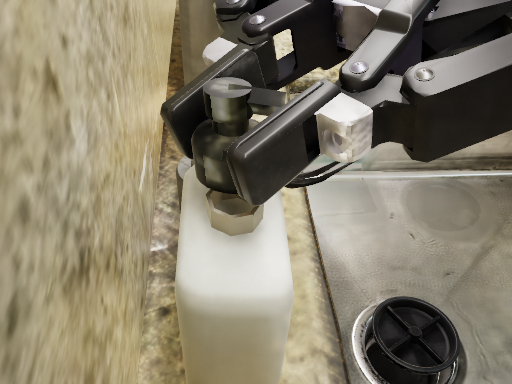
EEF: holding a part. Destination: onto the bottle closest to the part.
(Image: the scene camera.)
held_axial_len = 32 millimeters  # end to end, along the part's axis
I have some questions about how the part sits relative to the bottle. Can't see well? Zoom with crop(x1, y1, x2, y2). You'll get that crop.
crop(140, 20, 380, 260)
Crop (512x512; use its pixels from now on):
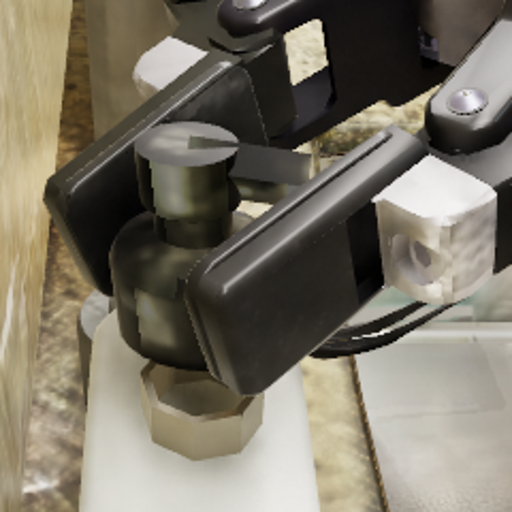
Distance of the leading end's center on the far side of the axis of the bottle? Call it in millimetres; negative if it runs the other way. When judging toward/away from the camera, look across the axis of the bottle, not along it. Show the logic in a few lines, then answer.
Leading end at (201, 326), bottle at (202, 378)
Gap along the axis ≈ 10.6 mm
Pushed straight on, it lands at (201, 375)
Its miss has a component of 2.3 px away from the camera
Scale that way ≈ 4.45 px/mm
Offset = 2.3 / 4.45 = 0.5 mm
Final answer: 0.5
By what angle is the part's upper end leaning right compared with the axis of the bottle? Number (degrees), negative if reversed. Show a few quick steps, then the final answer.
Leading end at (201, 326)
30 mm back along its center line: (185, 145)
If it were straight, that would be at (202, 158)
The difference has a component of 16.3 px left
At about 7.52 px/mm, that's 16.3 / 7.52 = 2.2 mm
Its upper end leans asin(2.2 / 30) = 4° that way, so its leading end points right
Final answer: -4
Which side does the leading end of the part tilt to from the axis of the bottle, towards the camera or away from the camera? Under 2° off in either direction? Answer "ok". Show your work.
If it were straight, the part would be seen about 48° from end-on
It's seen about 54° from end-on
Its upper end leans 54 - 48 = 6° away from the camera, so its leading end points towards the camera
Final answer: towards
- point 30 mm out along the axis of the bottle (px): (202, 224)
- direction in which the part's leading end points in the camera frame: [0.05, 0.78, 0.62]
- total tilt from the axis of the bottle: 7°
